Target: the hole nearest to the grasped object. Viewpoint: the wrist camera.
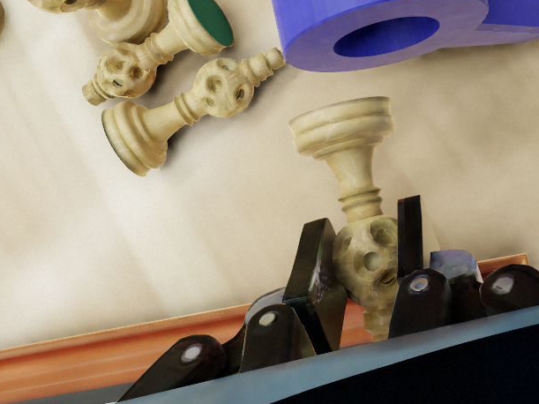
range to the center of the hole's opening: 20.7 cm
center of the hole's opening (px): (386, 38)
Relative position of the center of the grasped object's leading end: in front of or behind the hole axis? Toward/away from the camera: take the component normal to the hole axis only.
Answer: behind
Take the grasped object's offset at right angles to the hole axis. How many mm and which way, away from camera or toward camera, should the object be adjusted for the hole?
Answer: 2 mm toward the camera.
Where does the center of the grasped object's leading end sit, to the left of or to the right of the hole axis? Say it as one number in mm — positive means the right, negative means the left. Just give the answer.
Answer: -18
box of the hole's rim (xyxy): [333, 16, 439, 57]
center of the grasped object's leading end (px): (339, 112)
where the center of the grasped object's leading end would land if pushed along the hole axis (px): (326, 54)
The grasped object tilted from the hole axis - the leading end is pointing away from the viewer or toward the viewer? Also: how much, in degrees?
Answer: toward, 2°
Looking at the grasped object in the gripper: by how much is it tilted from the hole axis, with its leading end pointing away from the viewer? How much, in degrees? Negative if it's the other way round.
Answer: -2
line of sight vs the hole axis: 73°
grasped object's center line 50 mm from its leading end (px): (380, 281)
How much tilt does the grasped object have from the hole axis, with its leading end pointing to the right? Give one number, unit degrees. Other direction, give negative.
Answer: -1
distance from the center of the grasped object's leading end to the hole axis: 19 mm
